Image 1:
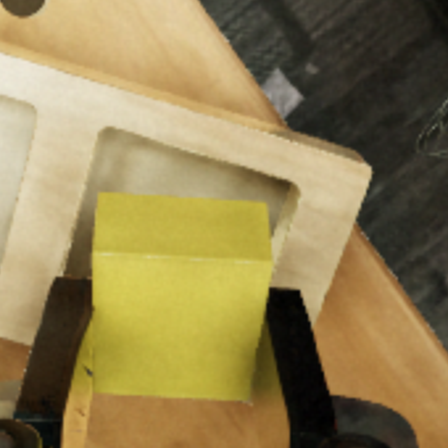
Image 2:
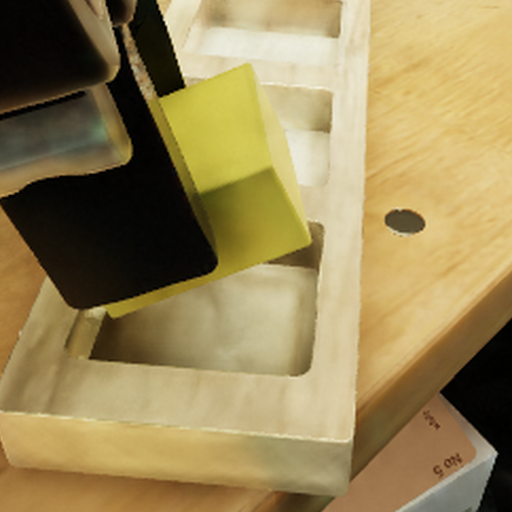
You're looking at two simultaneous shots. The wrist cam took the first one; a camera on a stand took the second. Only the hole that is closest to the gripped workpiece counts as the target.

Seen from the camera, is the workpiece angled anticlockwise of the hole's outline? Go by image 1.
Yes

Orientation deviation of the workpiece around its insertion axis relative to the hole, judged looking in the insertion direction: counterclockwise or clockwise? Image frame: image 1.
counterclockwise

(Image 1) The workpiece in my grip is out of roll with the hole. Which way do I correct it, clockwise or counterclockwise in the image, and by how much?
Clockwise, by 13°.

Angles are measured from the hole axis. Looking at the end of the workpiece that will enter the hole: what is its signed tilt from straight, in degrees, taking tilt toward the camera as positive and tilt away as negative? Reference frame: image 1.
23°
